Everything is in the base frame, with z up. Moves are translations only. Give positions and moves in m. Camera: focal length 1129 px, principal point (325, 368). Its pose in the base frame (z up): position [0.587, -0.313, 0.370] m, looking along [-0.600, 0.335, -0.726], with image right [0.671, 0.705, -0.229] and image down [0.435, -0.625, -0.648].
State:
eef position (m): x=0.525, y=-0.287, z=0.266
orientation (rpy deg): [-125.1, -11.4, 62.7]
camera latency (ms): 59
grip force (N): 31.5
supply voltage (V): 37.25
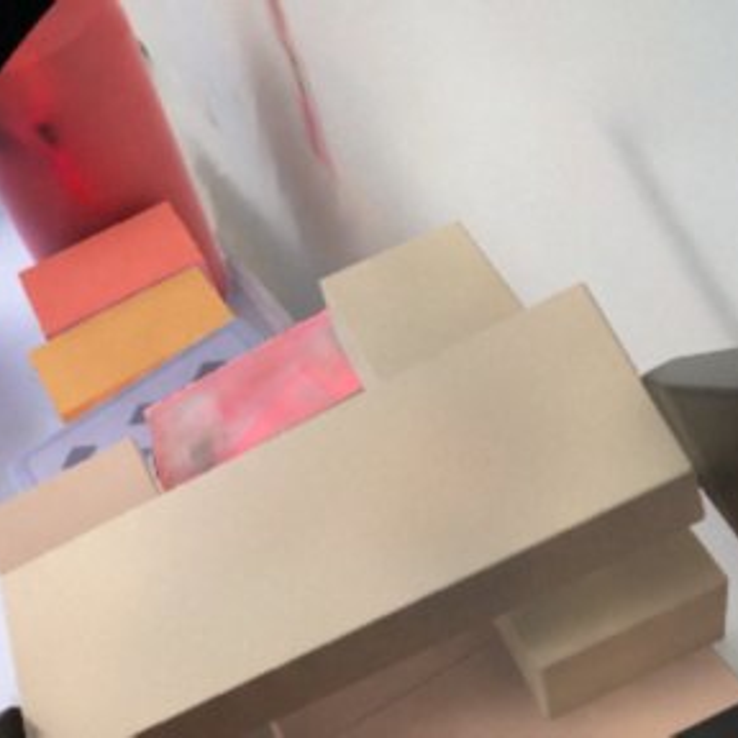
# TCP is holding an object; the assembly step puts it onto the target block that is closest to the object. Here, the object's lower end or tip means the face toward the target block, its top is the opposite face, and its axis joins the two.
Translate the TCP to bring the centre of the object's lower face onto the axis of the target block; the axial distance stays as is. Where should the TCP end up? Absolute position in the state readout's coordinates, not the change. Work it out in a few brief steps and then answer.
Now at x=0.525, y=-0.287, z=0.266
Move by x=-0.008, y=0.002, z=0.000
x: 0.525 - 0.008 = 0.517
y: -0.287 + 0.002 = -0.285
z: 0.266 + 0.000 = 0.266
=> x=0.517, y=-0.285, z=0.266
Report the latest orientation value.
[-125.1, -11.4, 62.7]
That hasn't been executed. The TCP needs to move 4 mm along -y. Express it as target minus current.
x=0.000, y=-0.004, z=0.000
